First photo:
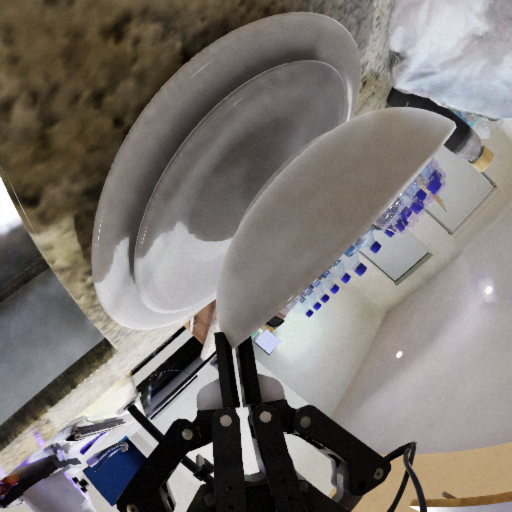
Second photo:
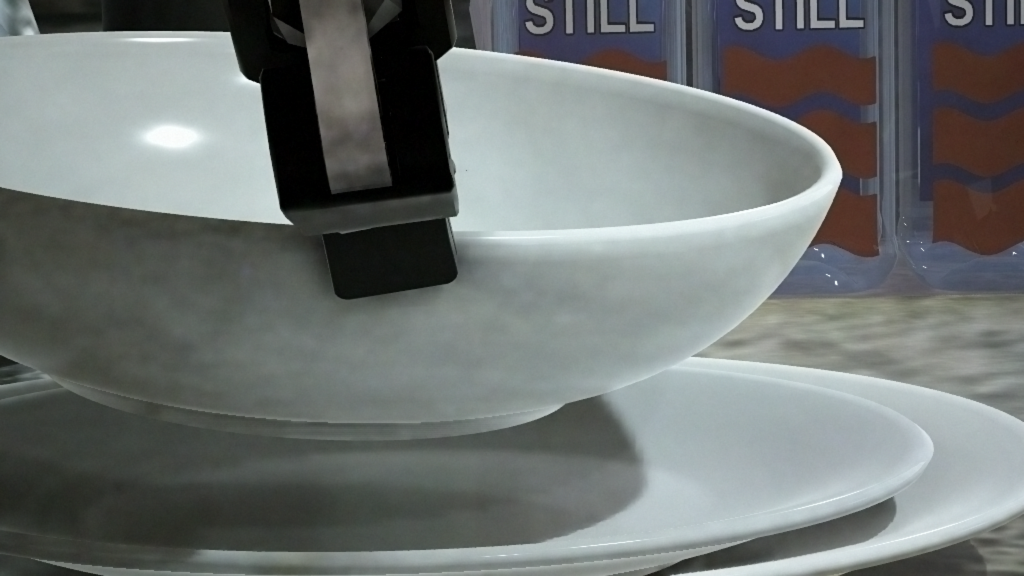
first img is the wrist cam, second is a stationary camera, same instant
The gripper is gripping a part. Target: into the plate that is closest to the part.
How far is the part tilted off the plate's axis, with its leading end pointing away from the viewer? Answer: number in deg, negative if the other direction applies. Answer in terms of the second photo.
5
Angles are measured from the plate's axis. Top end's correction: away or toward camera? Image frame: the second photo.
away
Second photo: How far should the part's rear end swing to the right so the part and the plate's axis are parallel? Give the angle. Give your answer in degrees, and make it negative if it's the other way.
-5
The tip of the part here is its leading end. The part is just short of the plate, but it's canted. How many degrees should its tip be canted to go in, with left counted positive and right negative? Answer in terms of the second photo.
-5°
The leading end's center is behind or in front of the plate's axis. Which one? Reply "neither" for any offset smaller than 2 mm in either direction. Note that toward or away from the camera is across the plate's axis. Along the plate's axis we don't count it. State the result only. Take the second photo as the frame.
Behind
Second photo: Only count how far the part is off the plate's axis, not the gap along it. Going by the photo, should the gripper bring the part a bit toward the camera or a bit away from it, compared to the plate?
A bit toward the camera, 15.3 mm.
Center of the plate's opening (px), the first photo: [263, 205]
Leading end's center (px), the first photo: [296, 190]
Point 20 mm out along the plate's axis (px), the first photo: [284, 221]
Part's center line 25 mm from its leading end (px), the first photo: [321, 214]
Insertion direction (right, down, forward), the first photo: [-0.74, -0.63, 0.22]
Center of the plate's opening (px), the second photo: [391, 442]
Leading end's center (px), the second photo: [308, 368]
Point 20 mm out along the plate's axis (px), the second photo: [389, 343]
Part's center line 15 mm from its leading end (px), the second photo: [312, 296]
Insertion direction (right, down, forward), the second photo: [0.02, 0.99, 0.14]
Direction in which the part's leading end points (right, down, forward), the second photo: [-0.07, 0.97, 0.22]
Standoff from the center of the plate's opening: 13.0 mm
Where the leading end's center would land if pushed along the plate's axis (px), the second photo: [310, 431]
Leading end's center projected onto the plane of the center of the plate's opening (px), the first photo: [282, 180]
